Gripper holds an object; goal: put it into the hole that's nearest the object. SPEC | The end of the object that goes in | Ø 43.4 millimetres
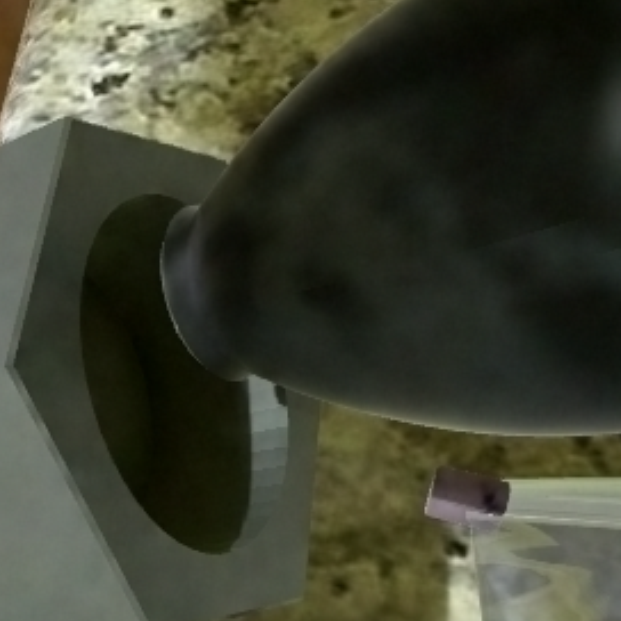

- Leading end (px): (209, 294)
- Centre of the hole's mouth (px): (194, 370)
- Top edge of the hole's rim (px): (147, 193)
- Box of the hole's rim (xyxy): [80, 194, 288, 554]
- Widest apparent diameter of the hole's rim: 368 px
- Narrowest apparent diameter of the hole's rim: 193 px
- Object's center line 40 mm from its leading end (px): (524, 198)
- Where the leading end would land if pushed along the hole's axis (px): (201, 297)
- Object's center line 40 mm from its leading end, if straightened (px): (526, 204)
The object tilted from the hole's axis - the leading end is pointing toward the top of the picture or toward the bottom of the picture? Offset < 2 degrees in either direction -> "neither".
neither
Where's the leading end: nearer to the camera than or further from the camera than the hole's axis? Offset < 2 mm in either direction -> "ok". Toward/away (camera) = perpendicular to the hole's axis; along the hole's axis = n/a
Further
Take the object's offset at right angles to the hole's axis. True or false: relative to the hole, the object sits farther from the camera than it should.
True
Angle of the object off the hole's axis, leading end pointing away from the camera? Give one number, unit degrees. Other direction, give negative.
0
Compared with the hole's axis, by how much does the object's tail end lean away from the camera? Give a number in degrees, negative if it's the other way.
0
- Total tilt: 1 degree
